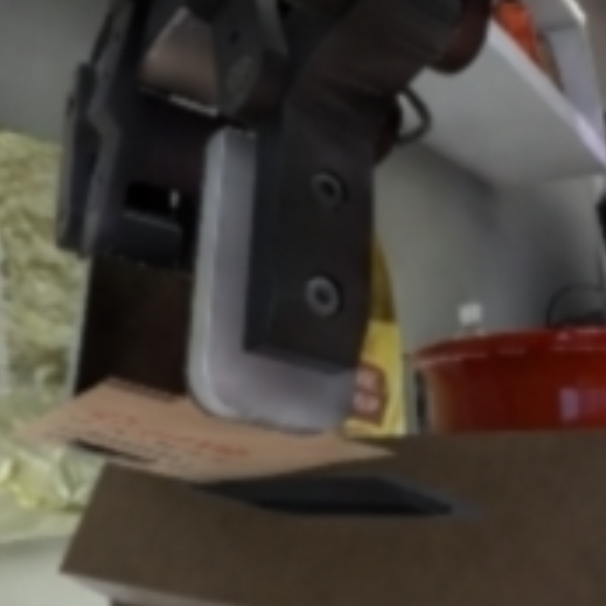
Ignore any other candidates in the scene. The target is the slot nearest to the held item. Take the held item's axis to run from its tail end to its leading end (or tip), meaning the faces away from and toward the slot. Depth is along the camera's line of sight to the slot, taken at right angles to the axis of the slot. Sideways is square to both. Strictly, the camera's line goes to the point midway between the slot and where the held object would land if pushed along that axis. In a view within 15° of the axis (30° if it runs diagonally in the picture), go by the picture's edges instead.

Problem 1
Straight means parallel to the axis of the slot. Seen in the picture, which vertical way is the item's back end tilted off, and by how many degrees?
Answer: Down, 20°
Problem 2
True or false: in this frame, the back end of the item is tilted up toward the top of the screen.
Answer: False
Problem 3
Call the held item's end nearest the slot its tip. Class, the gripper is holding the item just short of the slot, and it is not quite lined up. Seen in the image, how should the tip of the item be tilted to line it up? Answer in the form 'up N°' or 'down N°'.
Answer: down 20°
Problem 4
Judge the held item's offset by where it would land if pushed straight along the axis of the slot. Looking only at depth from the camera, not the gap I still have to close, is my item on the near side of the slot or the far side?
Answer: It's on the near side.
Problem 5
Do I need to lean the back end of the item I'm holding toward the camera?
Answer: Yes.
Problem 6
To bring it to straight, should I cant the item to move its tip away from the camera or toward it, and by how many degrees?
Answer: Tip away from the camera, 8°
